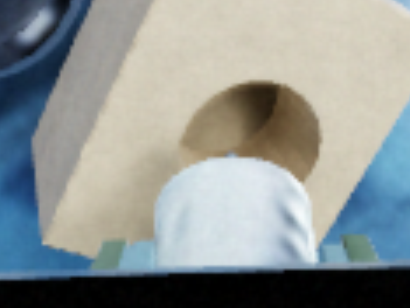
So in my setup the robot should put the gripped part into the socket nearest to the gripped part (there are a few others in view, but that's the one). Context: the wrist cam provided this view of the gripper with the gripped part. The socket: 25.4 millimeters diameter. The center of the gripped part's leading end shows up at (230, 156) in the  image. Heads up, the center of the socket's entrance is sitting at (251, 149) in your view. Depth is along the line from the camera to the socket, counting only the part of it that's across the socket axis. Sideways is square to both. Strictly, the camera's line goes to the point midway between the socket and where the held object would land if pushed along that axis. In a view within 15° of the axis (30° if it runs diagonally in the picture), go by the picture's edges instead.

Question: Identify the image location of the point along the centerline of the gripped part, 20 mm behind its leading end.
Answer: (233, 244)
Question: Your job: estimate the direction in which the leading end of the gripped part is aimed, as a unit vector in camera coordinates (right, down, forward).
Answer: [-0.07, -0.74, 0.67]
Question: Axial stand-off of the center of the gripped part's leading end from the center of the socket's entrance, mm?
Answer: 1.5 mm
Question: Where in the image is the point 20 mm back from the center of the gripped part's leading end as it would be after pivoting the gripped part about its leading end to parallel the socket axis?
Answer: (266, 219)
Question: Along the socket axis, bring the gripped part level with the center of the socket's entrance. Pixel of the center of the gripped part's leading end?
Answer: (228, 152)
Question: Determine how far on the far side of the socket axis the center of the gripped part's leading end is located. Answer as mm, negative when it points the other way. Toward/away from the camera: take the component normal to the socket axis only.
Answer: -1.9
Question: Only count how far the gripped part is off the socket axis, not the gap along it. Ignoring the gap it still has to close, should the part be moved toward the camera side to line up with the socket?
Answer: No
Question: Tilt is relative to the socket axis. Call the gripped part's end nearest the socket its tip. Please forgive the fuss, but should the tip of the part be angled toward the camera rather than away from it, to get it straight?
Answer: No
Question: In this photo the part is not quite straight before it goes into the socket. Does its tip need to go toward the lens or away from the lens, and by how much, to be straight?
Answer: Away from the lens, 5°
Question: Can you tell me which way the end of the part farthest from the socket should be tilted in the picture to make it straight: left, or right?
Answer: Right
